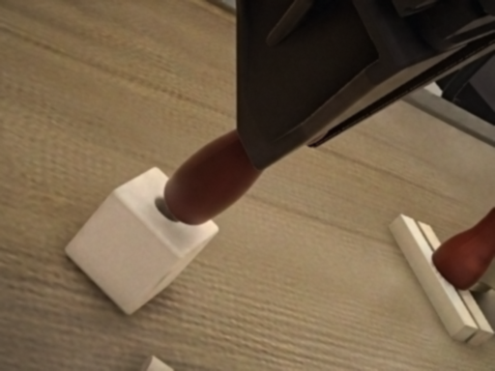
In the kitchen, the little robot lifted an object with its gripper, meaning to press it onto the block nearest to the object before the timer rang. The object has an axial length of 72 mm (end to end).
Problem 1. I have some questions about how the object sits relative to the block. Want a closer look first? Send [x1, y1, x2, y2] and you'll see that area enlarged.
[30, 10, 320, 300]
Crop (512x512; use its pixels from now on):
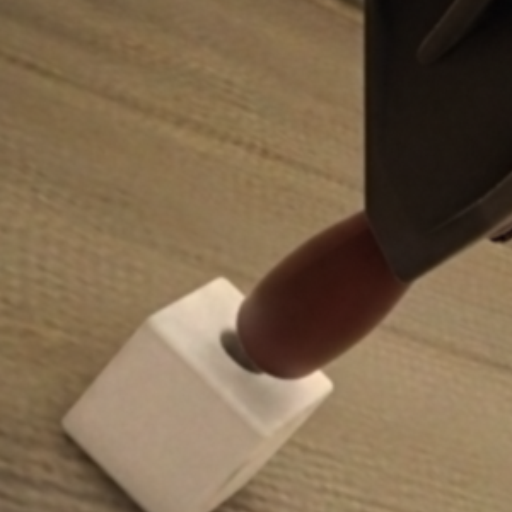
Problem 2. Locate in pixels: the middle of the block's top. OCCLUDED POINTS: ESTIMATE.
(246, 350)
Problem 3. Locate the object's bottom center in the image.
(279, 333)
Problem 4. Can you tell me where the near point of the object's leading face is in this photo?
(249, 364)
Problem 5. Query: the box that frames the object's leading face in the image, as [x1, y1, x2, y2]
[233, 286, 325, 382]
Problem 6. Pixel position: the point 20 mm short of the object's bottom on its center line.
(335, 289)
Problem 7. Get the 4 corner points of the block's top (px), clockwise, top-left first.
(147, 314), (223, 272), (338, 384), (272, 437)
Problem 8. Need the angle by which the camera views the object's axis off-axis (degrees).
35
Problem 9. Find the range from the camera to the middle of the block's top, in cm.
30.6 cm
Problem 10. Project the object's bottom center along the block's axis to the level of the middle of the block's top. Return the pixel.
(254, 362)
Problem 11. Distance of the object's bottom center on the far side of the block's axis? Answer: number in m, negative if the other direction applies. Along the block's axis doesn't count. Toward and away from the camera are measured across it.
-0.0012
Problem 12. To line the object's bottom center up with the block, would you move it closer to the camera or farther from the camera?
Farther
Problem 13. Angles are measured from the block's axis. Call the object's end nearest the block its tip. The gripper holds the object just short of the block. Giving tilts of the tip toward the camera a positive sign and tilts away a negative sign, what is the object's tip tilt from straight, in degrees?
-28°
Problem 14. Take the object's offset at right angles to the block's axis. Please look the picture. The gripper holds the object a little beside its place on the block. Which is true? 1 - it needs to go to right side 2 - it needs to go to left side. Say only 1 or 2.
2
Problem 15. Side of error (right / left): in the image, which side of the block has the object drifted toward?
Right
